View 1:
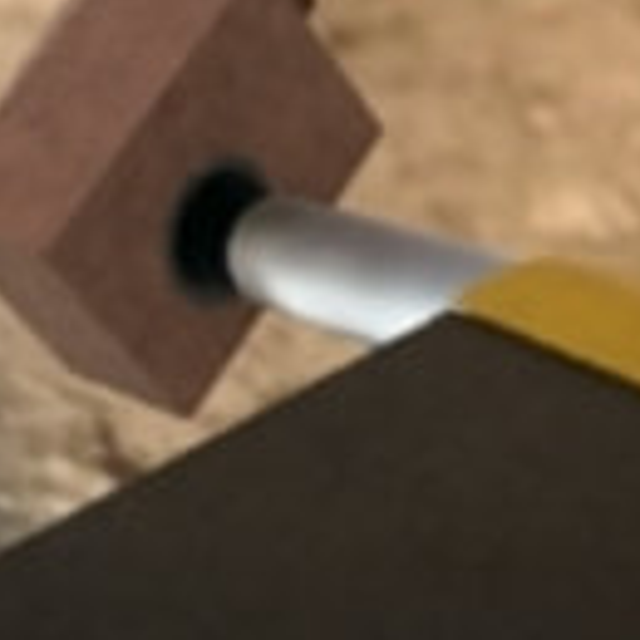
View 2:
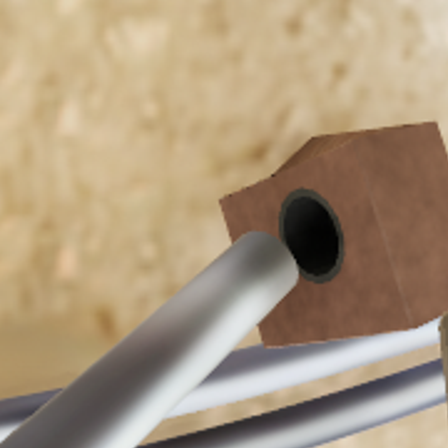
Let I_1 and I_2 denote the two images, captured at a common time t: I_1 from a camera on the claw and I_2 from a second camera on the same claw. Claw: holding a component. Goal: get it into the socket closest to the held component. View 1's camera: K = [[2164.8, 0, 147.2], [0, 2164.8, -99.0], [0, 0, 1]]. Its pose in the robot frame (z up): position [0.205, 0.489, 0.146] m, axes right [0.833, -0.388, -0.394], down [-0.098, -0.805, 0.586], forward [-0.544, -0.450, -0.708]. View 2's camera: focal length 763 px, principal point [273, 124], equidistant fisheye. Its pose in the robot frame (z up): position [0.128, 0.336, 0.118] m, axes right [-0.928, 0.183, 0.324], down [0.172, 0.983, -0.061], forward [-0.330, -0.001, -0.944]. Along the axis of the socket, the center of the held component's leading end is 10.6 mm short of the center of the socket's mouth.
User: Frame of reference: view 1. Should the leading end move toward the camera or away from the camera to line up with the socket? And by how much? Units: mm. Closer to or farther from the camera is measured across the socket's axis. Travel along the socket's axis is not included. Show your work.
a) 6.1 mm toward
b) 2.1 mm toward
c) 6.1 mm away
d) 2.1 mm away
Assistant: View 1: leading end at [279, 251], socket at [222, 231]
View 2: leading end at [267, 262], socket at [310, 236]
Let g be the gap along the axis, d the offset away from view 1's camera, and s the offset downward in view 1
s ≈ 0.2 mm
In view 1 it looks 6.1 mm out along the axis: 0.72 g + 0.7 d = 6.1
In view 2 it looks 1.8 mm across the axis (down is positive): -0.91 d - 0.42 s = 1.8
Solving: g = 10.5 mm, d = -2.1 mm
Answer: d
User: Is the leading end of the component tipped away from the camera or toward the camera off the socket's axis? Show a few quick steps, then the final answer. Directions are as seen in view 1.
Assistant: Leading end at [279, 251]
30 mm back along its center line: [422, 298]
If it were straight, that would be at [512, 323]
The difference has a component of 75.5 px toward the camera
At about 6.97 px/mm, that's 75.5 / 6.97 = 10.8 mm
Its rear end leans asin(10.8 / 30) = 21° that way, so its leading end points away from the camera
Answer: Away
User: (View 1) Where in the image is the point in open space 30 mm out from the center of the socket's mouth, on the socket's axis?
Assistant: [438, 298]
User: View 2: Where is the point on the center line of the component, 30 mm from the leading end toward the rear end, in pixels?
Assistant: [142, 379]
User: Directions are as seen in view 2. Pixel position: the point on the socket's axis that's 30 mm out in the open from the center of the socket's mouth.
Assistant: [152, 284]
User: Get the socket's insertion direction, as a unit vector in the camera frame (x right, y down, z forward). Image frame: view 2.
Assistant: [0.77, -0.14, 0.62]
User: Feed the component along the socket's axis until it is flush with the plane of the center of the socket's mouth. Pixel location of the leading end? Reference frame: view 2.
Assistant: [317, 245]
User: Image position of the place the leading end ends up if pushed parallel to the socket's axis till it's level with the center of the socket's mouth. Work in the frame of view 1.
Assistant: [208, 229]
